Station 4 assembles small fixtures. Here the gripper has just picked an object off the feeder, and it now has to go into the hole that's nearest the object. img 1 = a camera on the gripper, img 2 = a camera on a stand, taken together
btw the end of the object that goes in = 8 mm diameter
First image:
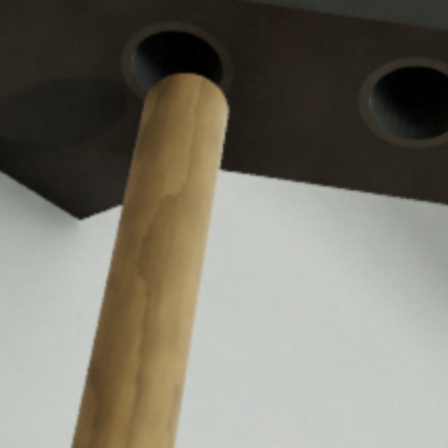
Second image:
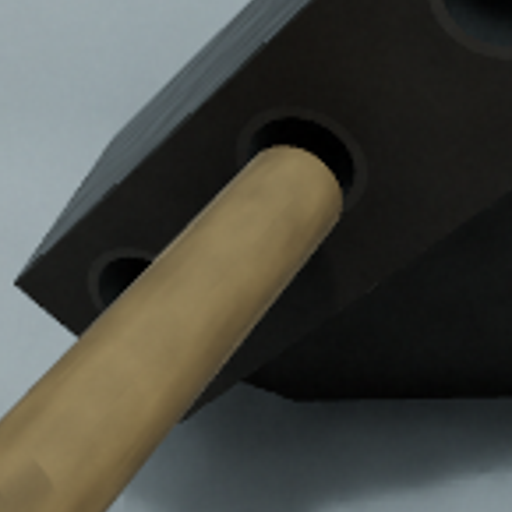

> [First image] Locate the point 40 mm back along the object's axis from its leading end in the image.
(139, 361)
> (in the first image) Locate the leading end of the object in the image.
(187, 104)
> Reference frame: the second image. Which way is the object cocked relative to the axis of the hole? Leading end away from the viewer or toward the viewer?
away
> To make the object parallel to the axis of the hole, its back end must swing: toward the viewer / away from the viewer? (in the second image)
away
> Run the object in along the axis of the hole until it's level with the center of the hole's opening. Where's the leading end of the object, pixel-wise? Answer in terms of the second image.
(314, 153)
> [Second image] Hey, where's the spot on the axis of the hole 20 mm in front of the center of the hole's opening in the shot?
(222, 321)
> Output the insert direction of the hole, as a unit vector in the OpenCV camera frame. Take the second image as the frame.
[0.41, -0.53, 0.74]
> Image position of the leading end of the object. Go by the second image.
(298, 187)
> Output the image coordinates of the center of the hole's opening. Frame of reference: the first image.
(177, 68)
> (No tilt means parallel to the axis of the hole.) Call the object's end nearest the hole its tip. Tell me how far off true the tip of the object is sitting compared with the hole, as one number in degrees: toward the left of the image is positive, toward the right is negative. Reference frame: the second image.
-9°
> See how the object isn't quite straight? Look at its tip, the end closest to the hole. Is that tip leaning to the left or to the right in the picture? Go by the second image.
Right
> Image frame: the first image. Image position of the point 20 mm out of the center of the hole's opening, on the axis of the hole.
(141, 211)
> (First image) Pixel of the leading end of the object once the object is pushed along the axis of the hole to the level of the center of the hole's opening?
(194, 71)
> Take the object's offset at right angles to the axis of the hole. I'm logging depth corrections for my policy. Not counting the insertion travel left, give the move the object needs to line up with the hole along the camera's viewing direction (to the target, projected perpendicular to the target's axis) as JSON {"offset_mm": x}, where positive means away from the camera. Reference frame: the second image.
{"offset_mm": 2}
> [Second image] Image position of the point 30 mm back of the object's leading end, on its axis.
(117, 392)
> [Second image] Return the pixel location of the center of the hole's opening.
(300, 164)
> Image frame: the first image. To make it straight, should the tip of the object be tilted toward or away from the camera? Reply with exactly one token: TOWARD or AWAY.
TOWARD
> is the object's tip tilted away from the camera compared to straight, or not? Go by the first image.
yes
